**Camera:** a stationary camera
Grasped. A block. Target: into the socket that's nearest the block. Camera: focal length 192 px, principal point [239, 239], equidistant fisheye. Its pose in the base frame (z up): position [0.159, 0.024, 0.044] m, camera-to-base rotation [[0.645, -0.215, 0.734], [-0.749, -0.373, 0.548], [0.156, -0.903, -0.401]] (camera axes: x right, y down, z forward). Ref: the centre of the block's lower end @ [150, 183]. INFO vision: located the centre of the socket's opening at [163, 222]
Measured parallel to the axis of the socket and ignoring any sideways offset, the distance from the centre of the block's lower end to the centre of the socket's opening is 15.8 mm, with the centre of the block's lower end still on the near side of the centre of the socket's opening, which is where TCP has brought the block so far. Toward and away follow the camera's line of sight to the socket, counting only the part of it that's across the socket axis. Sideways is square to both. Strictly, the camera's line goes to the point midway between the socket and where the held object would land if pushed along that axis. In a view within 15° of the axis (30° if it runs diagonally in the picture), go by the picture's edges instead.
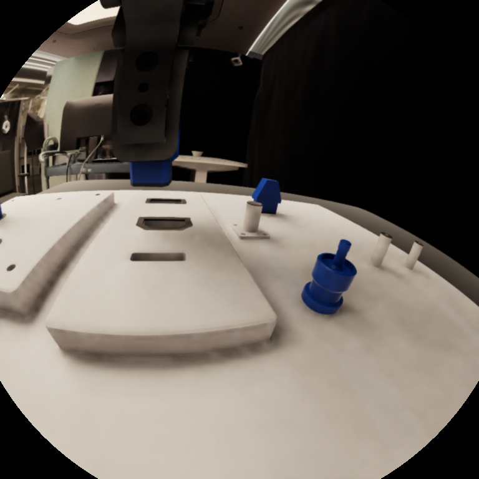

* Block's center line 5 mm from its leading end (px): [150, 171]
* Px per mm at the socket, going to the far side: 0.9
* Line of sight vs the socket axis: 69°
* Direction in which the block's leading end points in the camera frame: [-0.14, 0.83, 0.54]
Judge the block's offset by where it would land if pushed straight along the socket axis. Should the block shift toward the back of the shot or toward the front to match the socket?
Toward the front
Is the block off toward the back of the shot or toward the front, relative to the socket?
Toward the back
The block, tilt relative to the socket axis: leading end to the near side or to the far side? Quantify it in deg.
Far side, 8°
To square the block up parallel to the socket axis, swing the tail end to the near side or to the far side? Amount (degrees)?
Far side, 8°
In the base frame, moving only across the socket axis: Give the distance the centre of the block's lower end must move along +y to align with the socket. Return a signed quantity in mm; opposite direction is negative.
-5.6
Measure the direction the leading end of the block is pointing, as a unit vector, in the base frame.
[0.13, 0.09, -0.99]
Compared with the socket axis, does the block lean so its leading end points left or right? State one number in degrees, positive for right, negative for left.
5
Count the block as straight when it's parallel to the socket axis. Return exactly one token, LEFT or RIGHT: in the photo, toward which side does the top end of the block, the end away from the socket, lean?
LEFT
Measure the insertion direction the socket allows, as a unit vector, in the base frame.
[0.00, 0.00, -1.00]
